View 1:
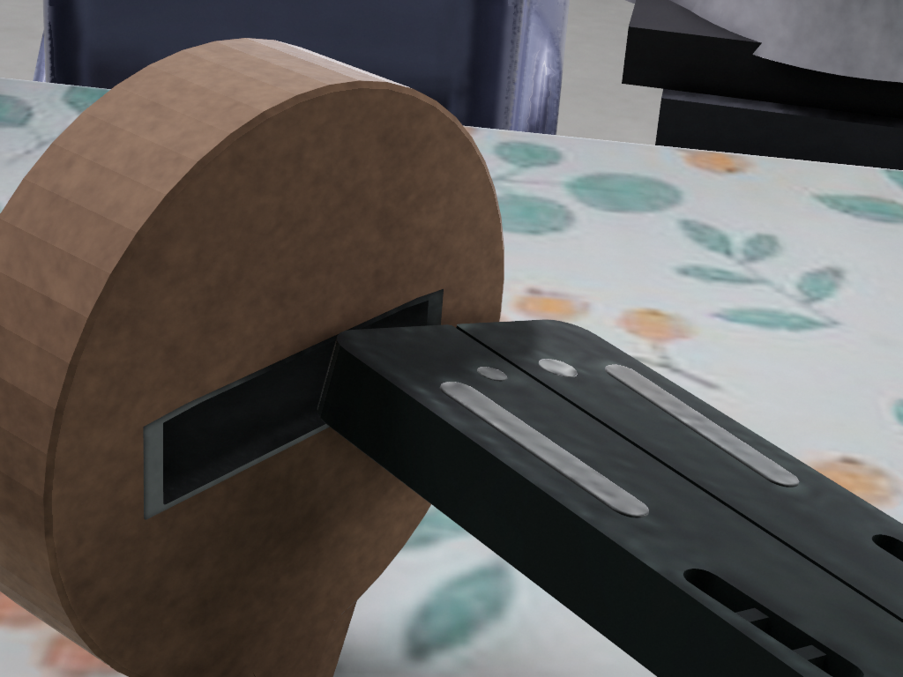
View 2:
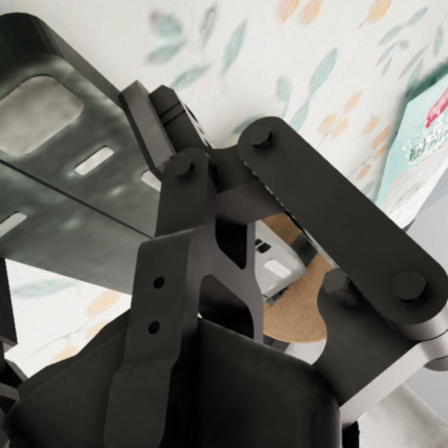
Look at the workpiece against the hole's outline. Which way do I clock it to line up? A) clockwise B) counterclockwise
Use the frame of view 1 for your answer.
B

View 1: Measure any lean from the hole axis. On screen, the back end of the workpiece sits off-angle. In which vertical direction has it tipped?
Down

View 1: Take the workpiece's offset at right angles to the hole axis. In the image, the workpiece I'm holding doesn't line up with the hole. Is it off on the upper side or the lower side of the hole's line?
upper

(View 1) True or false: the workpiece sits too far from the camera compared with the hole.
True

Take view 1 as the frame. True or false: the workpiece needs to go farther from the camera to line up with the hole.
False

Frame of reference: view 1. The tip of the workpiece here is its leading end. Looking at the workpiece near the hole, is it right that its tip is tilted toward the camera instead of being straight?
No

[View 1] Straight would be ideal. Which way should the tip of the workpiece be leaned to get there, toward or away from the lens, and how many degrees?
Toward the lens, 6°

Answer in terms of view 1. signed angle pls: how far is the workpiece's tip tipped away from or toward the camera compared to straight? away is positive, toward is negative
+6°
